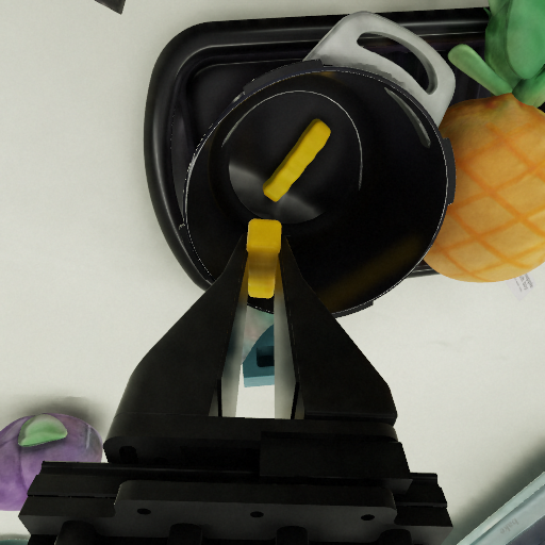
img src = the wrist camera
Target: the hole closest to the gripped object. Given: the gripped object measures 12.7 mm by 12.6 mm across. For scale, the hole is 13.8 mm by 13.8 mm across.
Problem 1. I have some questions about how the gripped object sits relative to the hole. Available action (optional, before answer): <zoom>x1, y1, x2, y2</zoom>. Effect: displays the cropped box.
<zoom>140, 190, 350, 400</zoom>
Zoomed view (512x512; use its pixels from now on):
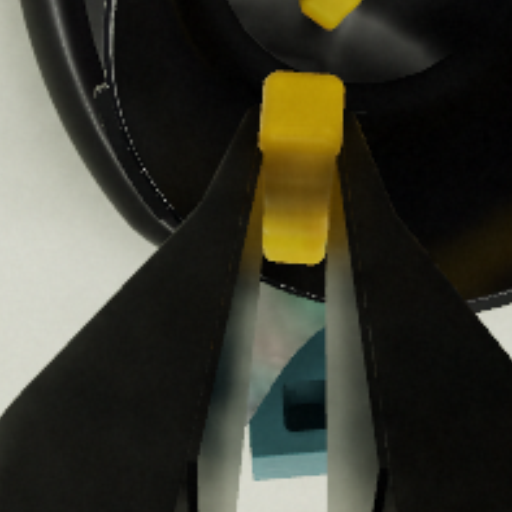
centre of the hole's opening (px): (308, 405)
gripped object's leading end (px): (293, 238)
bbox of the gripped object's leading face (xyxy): [264, 209, 322, 267]
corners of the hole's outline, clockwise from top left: (281, 382), (330, 378), (335, 428), (284, 432)
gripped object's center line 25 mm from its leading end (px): (296, 185)
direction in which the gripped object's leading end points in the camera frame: [-0.05, 0.40, 0.92]
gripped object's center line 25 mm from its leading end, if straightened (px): (297, 179)
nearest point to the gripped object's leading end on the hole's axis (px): (326, 295)
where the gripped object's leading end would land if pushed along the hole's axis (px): (285, 363)

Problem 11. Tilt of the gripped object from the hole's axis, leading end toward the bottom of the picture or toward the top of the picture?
up

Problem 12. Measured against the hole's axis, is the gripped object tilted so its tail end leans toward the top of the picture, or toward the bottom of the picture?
down

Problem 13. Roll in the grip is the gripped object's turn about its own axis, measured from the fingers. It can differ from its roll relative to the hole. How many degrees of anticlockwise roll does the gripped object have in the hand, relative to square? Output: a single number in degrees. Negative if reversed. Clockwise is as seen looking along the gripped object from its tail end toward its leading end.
-1

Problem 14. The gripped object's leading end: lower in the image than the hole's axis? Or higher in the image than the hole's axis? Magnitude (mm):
higher, 11.6 mm

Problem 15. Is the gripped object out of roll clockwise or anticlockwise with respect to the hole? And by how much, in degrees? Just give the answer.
clockwise, 8°

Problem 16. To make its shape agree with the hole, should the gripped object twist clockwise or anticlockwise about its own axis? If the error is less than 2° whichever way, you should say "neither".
anticlockwise
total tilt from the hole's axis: 3°
